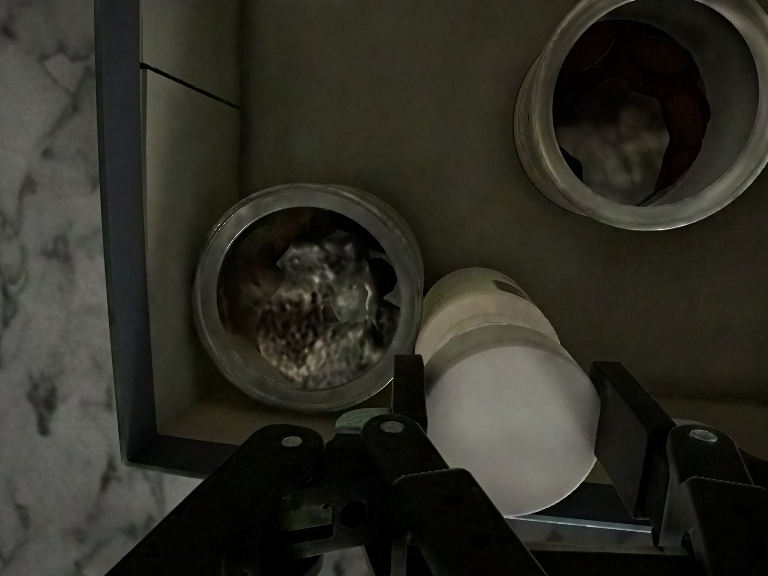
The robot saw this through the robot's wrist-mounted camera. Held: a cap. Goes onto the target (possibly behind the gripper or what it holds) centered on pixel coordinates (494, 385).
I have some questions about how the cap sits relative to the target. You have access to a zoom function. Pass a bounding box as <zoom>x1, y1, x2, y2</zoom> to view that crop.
<zoom>360, 280, 640, 560</zoom>
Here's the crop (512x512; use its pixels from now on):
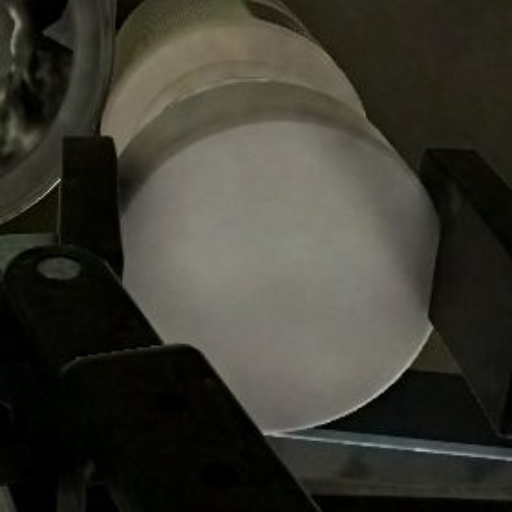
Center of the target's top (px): (245, 192)
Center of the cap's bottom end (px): (253, 233)
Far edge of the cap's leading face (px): (296, 371)
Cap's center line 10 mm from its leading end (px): (265, 262)
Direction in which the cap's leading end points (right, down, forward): [0.01, -0.22, 0.97]
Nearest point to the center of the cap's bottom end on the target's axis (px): (265, 254)
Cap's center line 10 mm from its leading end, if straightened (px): (261, 258)
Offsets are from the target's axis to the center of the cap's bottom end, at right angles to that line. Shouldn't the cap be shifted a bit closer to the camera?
No
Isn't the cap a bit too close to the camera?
Yes
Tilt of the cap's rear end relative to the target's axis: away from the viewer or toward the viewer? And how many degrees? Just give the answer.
4.6° away
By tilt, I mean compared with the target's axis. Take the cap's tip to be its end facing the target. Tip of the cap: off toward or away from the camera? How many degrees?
Toward, 4.6°
